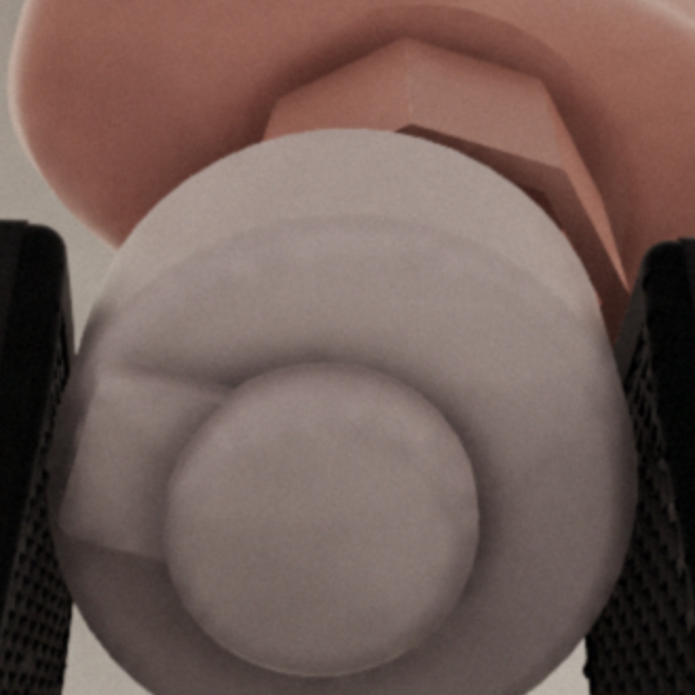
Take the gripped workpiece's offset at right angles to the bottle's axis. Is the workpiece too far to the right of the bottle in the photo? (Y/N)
N
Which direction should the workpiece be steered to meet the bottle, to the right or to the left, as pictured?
It should be steered to the right.
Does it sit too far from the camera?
Yes.
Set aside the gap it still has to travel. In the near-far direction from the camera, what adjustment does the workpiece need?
Move it nearer the camera.
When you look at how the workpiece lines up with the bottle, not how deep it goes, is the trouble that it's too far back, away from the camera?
Yes
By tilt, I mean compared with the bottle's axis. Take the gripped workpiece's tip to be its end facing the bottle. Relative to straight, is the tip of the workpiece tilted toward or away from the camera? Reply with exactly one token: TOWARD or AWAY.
AWAY
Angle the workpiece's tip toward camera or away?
toward
